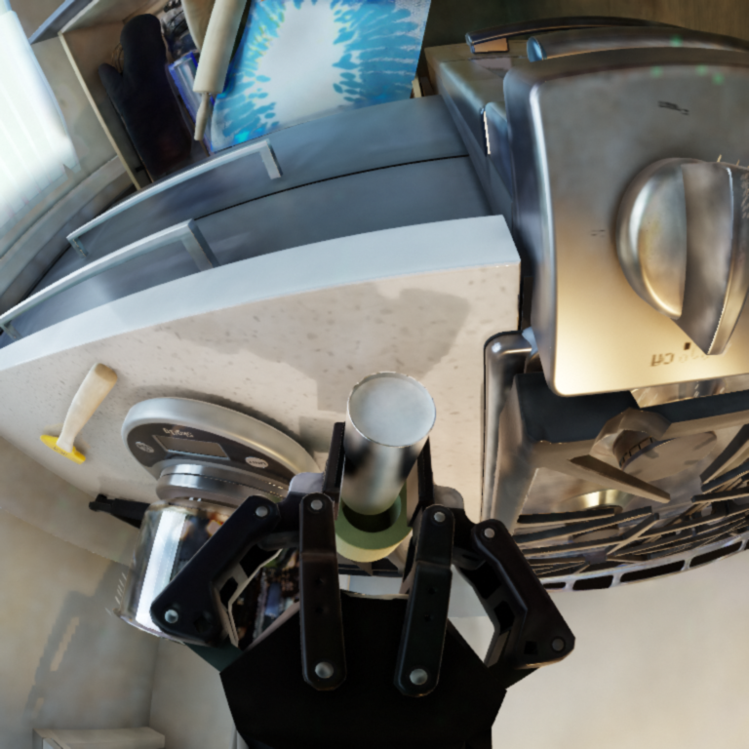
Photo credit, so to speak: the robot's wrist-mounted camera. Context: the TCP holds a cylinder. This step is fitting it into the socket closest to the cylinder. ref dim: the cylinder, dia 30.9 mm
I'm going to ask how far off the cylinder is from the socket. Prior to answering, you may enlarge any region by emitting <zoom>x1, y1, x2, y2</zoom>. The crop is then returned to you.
<zoom>270, 330, 460, 520</zoom>
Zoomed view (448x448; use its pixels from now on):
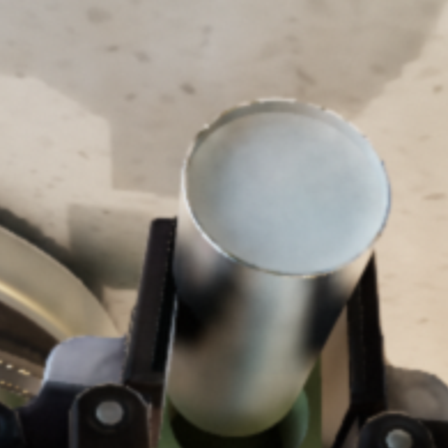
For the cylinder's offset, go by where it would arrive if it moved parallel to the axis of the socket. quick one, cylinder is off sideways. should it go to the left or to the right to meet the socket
to the right
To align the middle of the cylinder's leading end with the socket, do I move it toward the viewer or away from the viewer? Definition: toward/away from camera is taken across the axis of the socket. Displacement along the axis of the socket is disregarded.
Toward
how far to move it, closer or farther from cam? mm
closer, 4.9 mm
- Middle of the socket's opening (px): (239, 410)
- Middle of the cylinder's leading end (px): (232, 371)
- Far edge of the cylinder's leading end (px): (252, 312)
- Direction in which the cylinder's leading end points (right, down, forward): [-0.12, 0.60, 0.79]
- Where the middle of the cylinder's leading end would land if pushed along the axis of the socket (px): (227, 385)
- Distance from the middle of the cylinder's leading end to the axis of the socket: 6.6 mm
